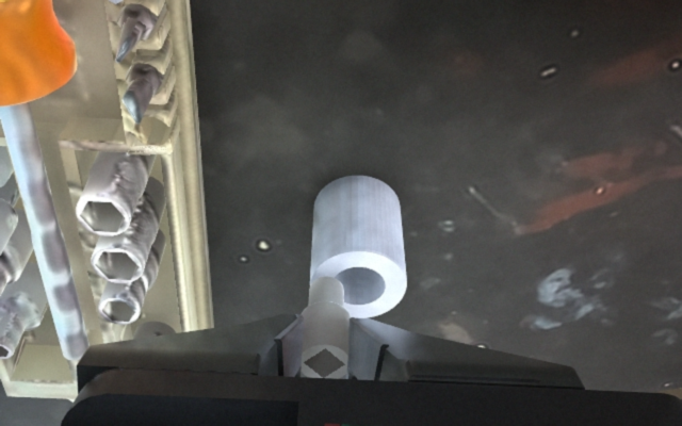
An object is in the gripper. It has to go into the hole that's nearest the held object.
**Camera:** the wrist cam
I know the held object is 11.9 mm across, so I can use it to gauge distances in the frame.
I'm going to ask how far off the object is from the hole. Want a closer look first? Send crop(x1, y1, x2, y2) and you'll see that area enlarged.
crop(220, 216, 430, 426)
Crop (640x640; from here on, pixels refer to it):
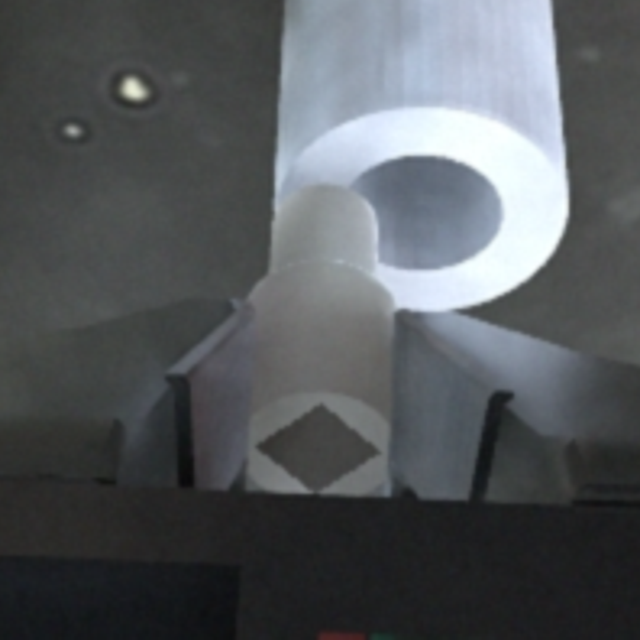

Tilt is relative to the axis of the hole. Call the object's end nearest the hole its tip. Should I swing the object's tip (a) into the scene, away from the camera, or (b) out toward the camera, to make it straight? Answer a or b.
b

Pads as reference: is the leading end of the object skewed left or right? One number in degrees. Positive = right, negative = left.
0

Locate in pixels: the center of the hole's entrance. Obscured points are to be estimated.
(421, 214)

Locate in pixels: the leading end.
(325, 221)

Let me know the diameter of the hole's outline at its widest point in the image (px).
164 px

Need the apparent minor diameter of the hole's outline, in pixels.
116 px

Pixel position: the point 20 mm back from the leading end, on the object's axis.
(319, 399)

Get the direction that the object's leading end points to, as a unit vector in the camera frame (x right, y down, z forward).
[0.00, -0.56, 0.83]

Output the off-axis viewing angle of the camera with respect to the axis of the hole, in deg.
46 degrees

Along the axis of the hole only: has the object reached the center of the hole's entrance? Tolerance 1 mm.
yes

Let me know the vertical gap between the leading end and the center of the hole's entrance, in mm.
0.4 mm

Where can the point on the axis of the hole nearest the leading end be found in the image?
(421, 218)

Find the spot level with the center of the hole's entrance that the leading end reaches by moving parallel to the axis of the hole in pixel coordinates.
(325, 217)
